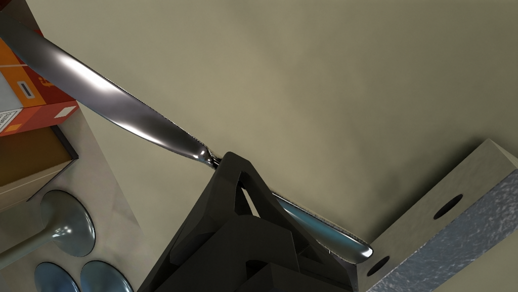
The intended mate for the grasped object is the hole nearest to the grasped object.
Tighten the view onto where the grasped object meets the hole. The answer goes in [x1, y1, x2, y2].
[270, 142, 420, 292]
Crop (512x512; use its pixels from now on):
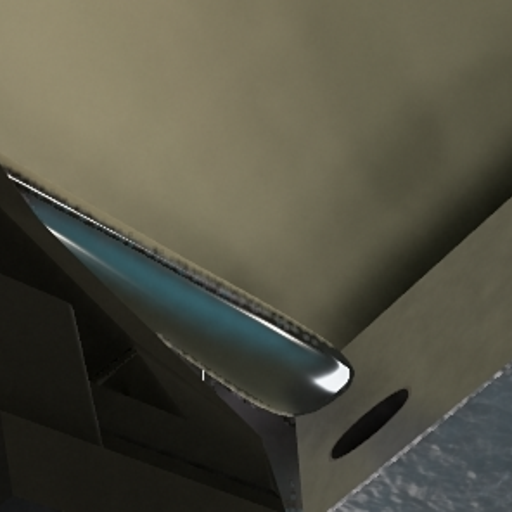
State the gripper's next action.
Swing the grasped object's tail end 12° away from the camera, pivoting on its leading end. Move the grasped object 5.5 mm towards the camera. Then guide it straight in.
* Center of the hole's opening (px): (368, 424)
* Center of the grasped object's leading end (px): (330, 398)
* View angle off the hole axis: 60°
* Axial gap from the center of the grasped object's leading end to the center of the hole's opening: 5.3 mm
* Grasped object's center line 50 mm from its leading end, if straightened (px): (96, 249)
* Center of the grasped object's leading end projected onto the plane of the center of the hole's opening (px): (354, 414)
